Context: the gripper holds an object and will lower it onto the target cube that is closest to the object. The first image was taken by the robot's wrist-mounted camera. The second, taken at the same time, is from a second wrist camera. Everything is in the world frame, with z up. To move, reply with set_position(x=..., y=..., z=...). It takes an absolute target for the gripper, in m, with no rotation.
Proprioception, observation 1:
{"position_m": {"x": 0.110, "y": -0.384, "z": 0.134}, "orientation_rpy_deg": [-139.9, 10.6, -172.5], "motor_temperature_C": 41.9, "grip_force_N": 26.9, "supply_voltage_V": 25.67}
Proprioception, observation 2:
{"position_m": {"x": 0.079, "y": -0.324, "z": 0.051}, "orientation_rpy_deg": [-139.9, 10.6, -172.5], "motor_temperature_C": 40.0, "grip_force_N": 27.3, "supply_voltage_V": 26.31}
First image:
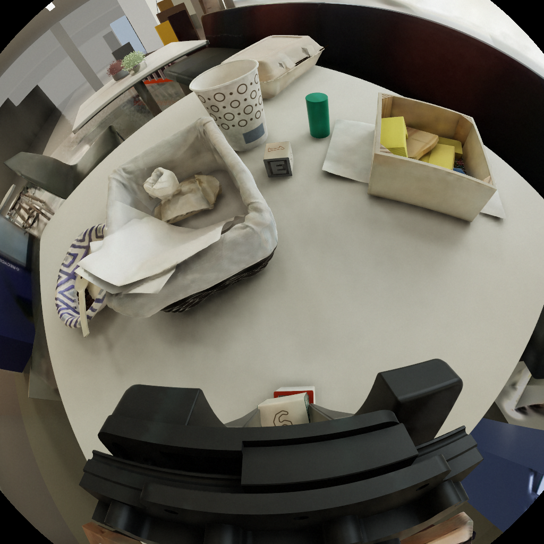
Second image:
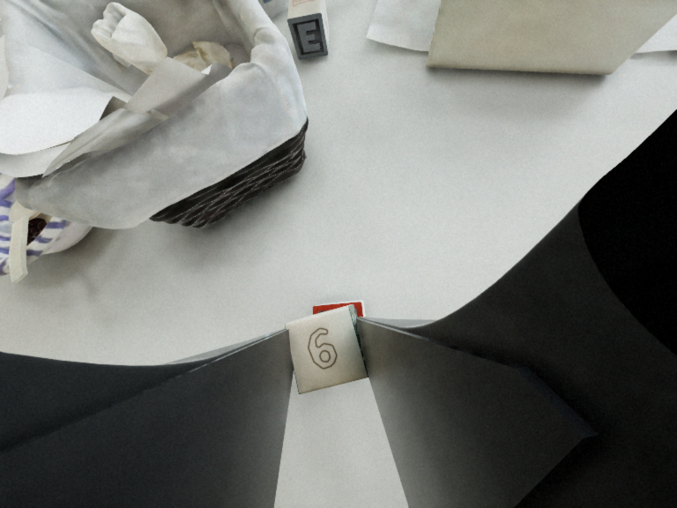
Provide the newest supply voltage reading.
26.31 V
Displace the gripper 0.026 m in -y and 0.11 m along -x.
set_position(x=-0.031, y=-0.350, z=0.051)
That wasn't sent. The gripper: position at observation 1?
{"x": 0.110, "y": -0.384, "z": 0.134}
